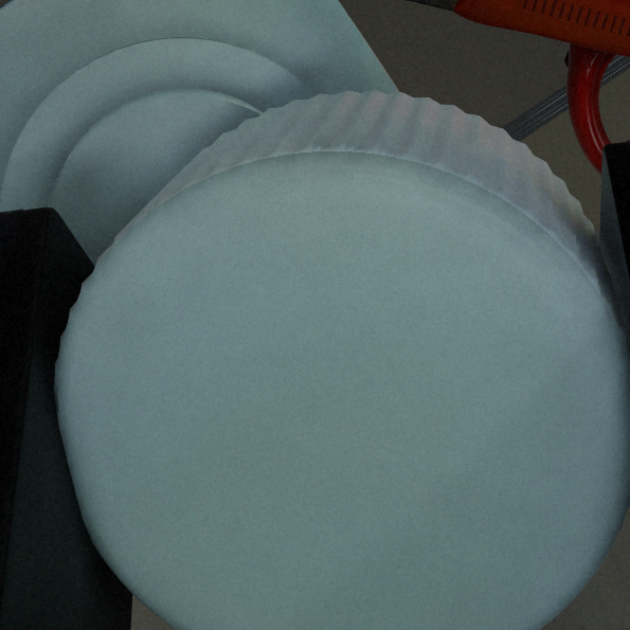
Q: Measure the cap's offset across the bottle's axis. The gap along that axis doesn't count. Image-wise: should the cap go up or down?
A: Up
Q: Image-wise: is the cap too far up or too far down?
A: Too far down
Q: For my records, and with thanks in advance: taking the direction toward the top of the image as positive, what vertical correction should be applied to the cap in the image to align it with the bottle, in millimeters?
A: +3.9 mm
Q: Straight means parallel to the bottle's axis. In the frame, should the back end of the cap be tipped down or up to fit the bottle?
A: up
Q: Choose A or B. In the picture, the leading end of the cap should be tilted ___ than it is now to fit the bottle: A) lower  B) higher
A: A
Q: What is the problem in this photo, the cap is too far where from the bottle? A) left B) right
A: B
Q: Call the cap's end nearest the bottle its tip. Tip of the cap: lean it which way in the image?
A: Left
